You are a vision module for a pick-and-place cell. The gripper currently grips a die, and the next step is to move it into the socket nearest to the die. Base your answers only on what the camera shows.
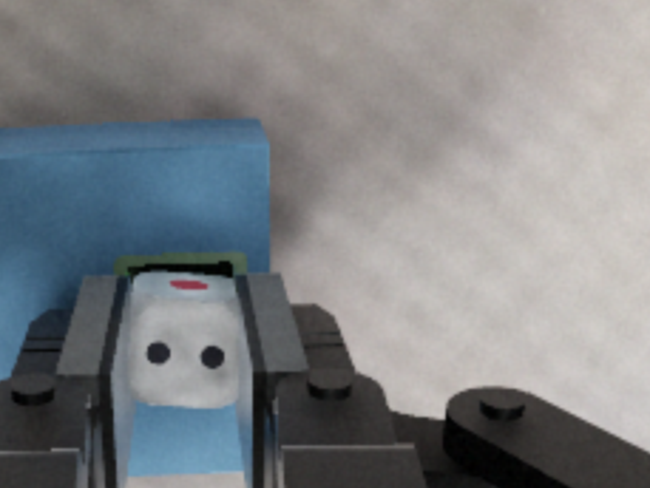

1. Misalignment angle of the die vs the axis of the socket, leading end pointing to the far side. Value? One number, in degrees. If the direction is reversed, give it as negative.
5.7
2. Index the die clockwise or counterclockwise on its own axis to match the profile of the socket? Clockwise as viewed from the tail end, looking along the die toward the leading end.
Counterclockwise
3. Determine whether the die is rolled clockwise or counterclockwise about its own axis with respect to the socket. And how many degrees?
6.6° clockwise
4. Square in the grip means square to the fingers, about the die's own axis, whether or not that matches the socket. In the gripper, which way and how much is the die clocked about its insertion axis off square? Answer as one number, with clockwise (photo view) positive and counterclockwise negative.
5.7°
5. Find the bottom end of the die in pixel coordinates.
(183, 323)
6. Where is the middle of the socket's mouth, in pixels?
(182, 315)
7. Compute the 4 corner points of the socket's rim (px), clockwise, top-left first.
(125, 265), (236, 261), (238, 362), (131, 366)
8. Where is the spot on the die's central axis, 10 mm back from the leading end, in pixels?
(184, 343)
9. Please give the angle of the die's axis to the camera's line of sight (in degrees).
17.2
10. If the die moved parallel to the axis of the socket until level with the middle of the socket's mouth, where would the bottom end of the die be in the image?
(183, 315)
